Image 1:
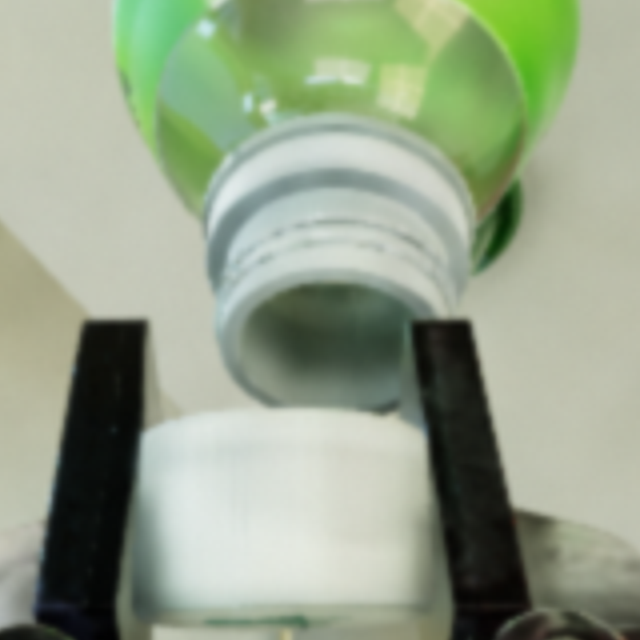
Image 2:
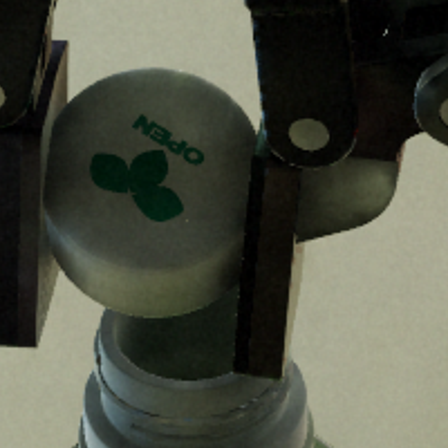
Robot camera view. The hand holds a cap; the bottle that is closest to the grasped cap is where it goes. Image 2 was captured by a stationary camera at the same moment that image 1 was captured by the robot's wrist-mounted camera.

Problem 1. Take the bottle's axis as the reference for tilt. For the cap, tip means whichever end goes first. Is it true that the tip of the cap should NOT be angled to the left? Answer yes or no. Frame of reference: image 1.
yes
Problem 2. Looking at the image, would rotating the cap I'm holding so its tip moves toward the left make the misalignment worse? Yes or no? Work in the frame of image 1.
Yes
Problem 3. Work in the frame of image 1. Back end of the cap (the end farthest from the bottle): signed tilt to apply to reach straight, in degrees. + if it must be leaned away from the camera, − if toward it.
-25°
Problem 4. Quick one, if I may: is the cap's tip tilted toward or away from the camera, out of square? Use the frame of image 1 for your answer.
Toward
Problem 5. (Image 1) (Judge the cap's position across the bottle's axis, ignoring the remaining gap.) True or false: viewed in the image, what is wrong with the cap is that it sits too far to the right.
False
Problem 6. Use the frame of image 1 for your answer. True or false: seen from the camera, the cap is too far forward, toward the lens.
True
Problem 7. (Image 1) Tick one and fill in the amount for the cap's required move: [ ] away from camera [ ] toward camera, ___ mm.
Away from camera, 3.7 mm
